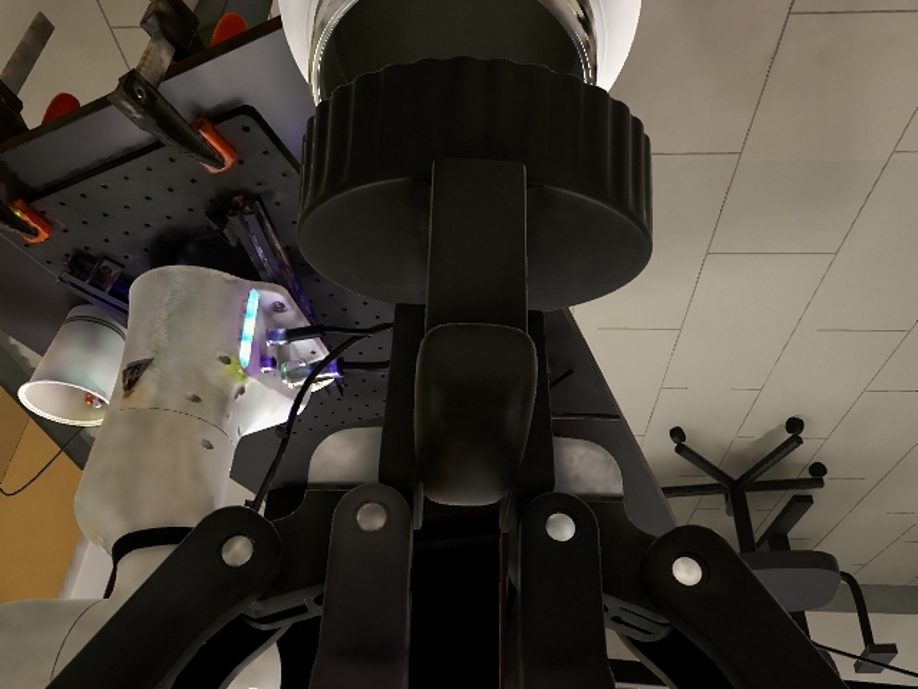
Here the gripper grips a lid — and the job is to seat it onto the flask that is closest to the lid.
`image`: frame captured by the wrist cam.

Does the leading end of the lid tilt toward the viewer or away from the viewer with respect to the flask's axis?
Toward
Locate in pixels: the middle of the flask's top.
[451, 101]
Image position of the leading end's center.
[476, 162]
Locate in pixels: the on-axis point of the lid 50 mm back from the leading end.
[461, 402]
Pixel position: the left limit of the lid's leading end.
[306, 150]
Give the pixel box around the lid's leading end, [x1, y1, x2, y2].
[305, 49, 650, 235]
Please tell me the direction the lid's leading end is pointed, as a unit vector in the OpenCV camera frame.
[0.06, -0.96, 0.28]
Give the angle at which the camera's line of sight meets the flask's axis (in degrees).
36°
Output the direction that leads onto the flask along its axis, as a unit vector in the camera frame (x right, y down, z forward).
[0.04, -0.81, 0.58]
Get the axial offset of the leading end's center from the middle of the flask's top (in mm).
19.9 mm
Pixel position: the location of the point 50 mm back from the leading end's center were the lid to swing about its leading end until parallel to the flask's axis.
[466, 365]
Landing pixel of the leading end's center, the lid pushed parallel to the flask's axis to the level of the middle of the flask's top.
[478, 101]
